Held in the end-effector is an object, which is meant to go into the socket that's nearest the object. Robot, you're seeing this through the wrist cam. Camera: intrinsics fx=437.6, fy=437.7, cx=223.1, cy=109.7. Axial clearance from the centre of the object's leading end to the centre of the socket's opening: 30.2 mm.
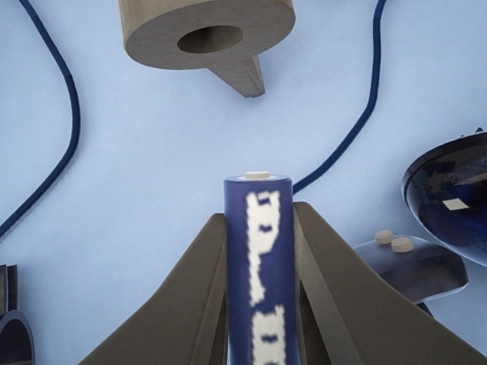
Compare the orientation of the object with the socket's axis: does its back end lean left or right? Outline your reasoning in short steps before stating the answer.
Leading end at (256, 172)
30 mm back along its center line: (263, 324)
If it were straight, that would be at (287, 331)
The difference has a component of 22.5 px left
At about 5.18 px/mm, that's 22.5 / 5.18 = 4.3 mm
Its back end leans asin(4.3 / 30) = 8° that way, so its leading end points right
Answer: left
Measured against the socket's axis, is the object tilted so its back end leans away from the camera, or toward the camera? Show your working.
If it were straight, the object would be seen about 86° from end-on
It's seen about 95° from end-on
Its back end leans 95 - 86 = 9° away from the camera, so its leading end points toward the camera
Answer: away
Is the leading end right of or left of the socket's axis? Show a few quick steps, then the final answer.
Leading end at (256, 172), socket at (211, 40)
Gap along the axis ≈ 30.2 mm
Pushed straight in, it lands at (230, 34)
Its miss has a component of 20.0 px right
Scale that way ≈ 4.57 px/mm
Offset = 20.0 / 4.57 = 4.4 mm
Answer: right
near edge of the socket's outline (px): (207, 26)
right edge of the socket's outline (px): (245, 33)
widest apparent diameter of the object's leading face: 69 px
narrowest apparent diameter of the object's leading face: 7 px
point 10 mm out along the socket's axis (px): (218, 83)
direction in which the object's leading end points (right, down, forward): [-0.04, -1.00, 0.05]
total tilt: 13°
